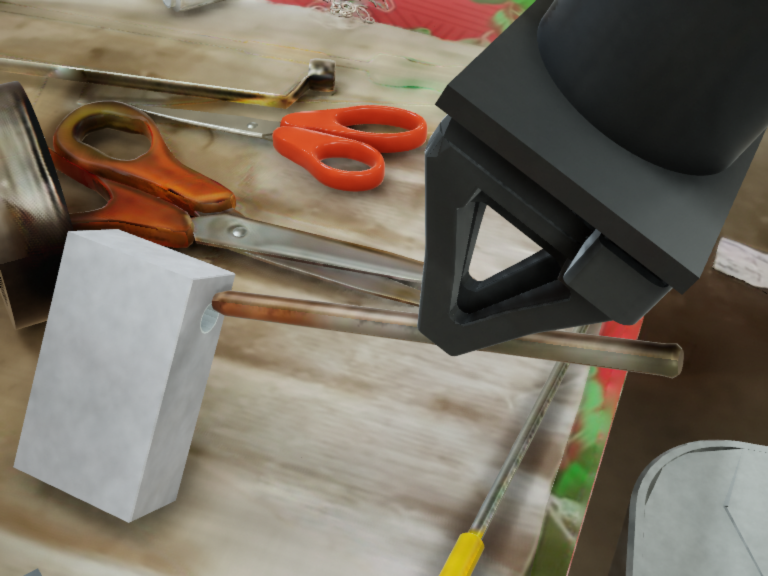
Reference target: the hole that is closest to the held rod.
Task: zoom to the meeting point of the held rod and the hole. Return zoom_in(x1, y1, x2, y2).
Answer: zoom_in(170, 250, 290, 370)
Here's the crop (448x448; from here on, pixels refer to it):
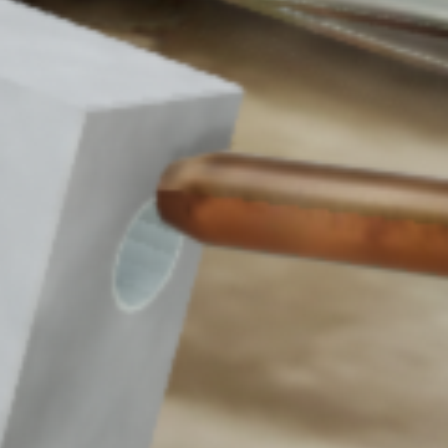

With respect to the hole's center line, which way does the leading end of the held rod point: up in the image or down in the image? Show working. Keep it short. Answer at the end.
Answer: Leading end at [176, 194]
20 mm back along its center line: [360, 218]
If it were straight, that would be at [365, 267]
The difference has a component of 44.1 px up in the image
At about 11.29 px/mm, that's 44.1 / 11.29 = 3.9 mm
Its tail end leans asin(3.9 / 20) = 11° that way, so its leading end points down in the image
=> down

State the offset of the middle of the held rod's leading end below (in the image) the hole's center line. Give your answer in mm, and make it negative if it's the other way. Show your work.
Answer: Leading end at [176, 194], hole at [149, 251]
Gap along the axis ≈ 3.0 mm
Pushed straight in, it lands at [148, 183]
Its miss has a component of 63.6 px up in the image
Scale that way ≈ 10.97 px/mm
Offset = 63.6 / 10.97 = 5.8 mm
=> -5.8

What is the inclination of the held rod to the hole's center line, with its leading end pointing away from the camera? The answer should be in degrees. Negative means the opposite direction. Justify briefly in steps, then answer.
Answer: If it were straight, the held rod would be seen about 63° from end-on
It's seen about 54° from end-on
Its tail end leans 63 - 54 = 9° towards the camera, so its leading end points away from the camera
=> 9

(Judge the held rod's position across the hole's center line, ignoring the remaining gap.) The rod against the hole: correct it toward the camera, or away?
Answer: away

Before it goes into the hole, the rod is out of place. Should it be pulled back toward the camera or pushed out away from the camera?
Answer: Pushed out

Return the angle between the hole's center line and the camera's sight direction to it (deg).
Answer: 63°

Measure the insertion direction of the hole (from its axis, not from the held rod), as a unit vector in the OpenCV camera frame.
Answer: [-0.89, -0.32, 0.32]

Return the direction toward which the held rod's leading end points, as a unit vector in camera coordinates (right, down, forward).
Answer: [-0.89, -0.10, 0.45]

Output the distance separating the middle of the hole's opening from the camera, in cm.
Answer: 37.6 cm
